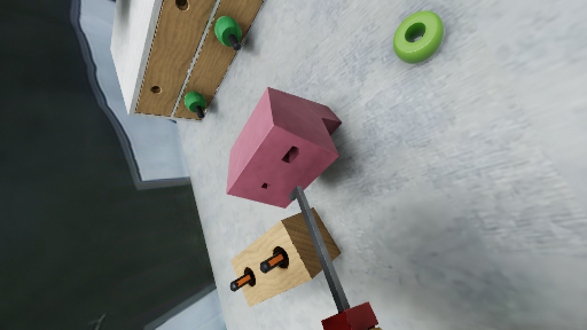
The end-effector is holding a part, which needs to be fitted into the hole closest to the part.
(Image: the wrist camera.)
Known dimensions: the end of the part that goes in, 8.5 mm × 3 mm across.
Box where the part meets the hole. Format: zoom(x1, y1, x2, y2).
zoom(230, 120, 370, 260)
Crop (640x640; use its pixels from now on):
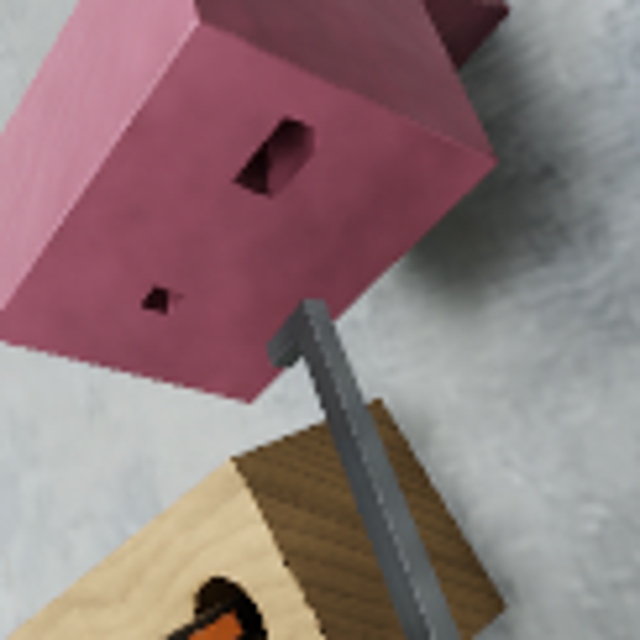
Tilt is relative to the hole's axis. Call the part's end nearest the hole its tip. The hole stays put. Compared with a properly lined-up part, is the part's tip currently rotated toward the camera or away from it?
The tip is rotated 5° toward the camera.
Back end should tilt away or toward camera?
toward
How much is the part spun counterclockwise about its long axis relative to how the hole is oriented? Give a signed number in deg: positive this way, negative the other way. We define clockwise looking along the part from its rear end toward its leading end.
5
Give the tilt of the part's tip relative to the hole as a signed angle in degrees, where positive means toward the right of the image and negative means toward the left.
-7°
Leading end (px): x=294, y=322
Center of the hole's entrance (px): x=279, y=159
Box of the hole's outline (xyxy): [230, 115, 330, 199]
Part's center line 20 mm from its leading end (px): x=358, y=496
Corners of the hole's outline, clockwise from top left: x=285, y=115, x=330, y=135, x=274, y=199, x=230, y=182
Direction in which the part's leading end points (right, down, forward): [-0.29, -0.72, 0.63]
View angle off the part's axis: 58 degrees
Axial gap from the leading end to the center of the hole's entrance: 25.5 mm
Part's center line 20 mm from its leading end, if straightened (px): x=329, y=496
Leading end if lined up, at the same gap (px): x=315, y=318
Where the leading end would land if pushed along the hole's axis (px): x=261, y=162
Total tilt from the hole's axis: 9 degrees
